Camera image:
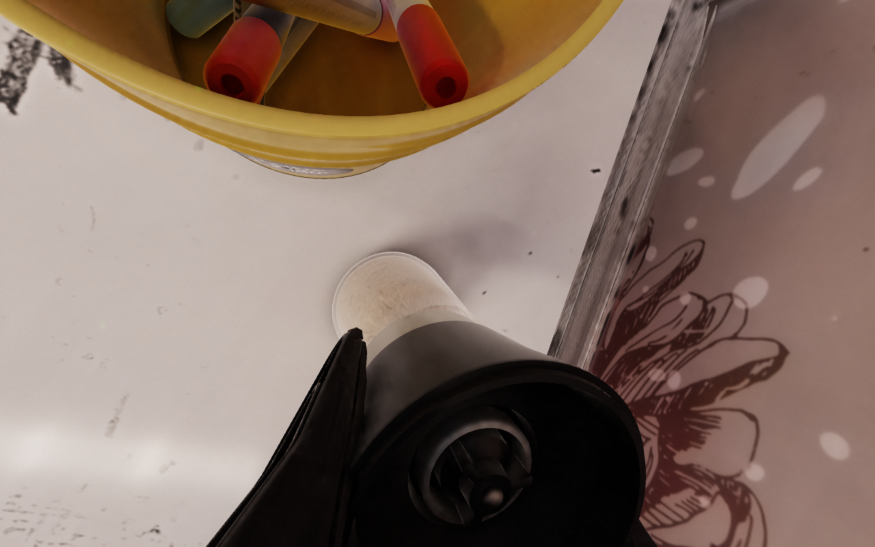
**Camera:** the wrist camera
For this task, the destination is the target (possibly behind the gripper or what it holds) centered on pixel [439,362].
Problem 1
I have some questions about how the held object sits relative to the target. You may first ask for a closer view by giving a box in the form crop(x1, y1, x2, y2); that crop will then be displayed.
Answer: crop(250, 147, 650, 547)
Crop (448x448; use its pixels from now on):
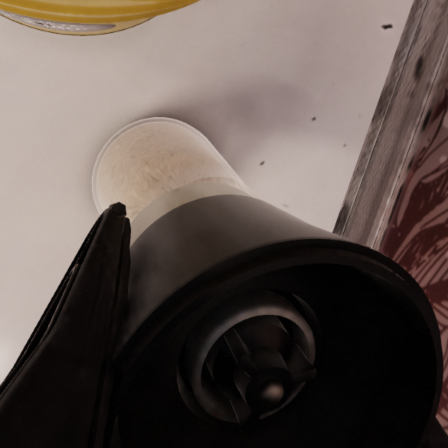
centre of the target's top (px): [211, 241]
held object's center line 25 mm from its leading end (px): [228, 315]
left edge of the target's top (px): [145, 249]
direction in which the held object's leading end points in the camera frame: [-0.28, -0.21, 0.94]
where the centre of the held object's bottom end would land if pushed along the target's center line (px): [190, 249]
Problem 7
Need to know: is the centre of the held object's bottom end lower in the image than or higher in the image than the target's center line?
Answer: lower
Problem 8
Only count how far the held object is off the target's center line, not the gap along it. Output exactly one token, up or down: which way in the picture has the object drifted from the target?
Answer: down
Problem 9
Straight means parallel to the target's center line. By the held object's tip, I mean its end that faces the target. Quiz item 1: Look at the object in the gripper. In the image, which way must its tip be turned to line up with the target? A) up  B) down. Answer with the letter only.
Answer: B
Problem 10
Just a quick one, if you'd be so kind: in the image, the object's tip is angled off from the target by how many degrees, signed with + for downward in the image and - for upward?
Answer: -4.4°
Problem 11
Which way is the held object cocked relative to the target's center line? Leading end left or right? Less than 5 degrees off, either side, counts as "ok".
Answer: ok
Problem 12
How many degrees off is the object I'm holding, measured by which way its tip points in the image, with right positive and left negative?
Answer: 1.8°
